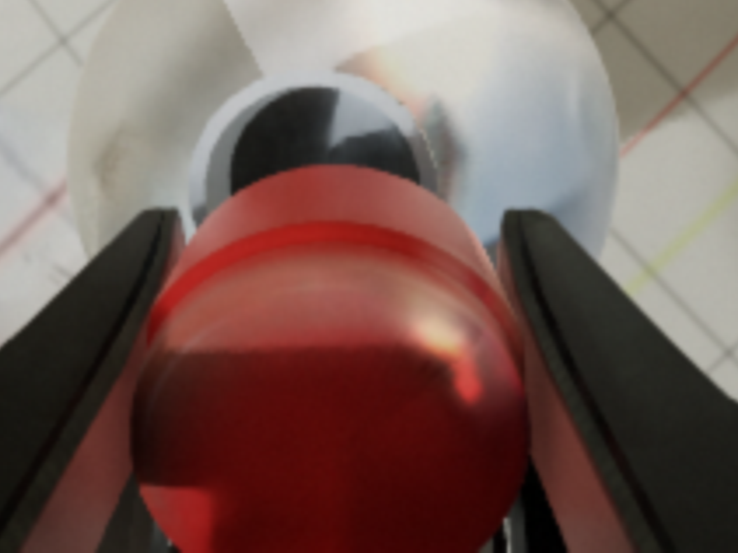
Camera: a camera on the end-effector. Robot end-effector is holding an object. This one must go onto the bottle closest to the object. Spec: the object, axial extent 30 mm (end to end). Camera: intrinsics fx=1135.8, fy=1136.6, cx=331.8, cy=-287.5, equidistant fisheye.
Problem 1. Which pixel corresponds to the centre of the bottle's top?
[311, 190]
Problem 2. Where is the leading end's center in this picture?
[334, 314]
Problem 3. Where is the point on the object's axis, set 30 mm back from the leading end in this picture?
[329, 461]
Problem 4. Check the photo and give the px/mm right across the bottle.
11.2
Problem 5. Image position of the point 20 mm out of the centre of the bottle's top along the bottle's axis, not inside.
[287, 214]
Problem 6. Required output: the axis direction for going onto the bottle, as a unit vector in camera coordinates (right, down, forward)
[0.07, 0.32, 0.94]
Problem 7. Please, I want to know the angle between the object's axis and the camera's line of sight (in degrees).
19°
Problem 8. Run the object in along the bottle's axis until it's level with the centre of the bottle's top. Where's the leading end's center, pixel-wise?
[337, 307]
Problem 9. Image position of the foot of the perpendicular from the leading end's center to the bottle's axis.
[308, 193]
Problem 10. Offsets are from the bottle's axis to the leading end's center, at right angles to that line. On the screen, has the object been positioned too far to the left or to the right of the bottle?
It has been positioned too far to the right.
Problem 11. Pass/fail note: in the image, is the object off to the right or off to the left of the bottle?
Off to the right
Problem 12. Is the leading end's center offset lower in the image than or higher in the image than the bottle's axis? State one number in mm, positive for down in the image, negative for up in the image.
11
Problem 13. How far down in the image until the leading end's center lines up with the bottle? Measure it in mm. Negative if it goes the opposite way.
-11
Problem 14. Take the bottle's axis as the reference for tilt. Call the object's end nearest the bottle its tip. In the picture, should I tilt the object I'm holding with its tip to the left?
No
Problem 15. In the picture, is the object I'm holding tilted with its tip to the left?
Yes
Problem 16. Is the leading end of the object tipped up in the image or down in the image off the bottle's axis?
Up
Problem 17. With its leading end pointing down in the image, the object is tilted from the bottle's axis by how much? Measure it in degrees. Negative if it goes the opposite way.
-7
